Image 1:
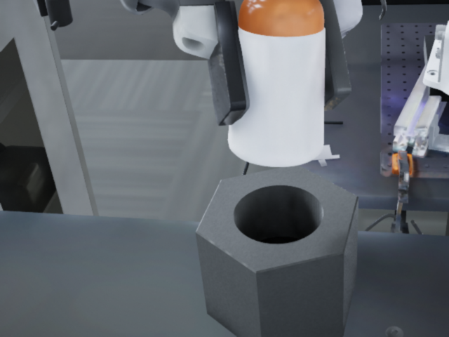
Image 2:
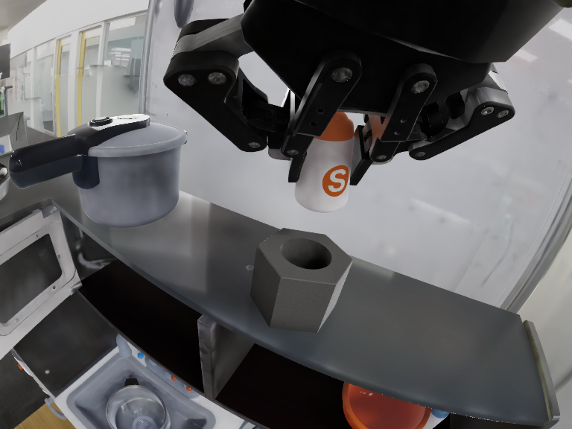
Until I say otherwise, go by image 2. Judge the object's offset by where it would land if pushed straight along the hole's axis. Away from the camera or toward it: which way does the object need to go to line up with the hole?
toward
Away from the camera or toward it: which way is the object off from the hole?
away
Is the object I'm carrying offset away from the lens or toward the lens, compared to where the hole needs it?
It's offset away from the lens.
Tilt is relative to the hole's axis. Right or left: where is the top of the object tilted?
left
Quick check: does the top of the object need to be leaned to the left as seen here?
No.
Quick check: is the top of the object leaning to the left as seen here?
Yes.
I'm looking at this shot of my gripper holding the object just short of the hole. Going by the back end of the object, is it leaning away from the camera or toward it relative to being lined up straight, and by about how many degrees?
Toward the camera, 12°
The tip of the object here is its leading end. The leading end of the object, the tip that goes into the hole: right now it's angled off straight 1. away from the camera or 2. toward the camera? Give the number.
1
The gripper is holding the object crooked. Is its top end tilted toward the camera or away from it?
toward
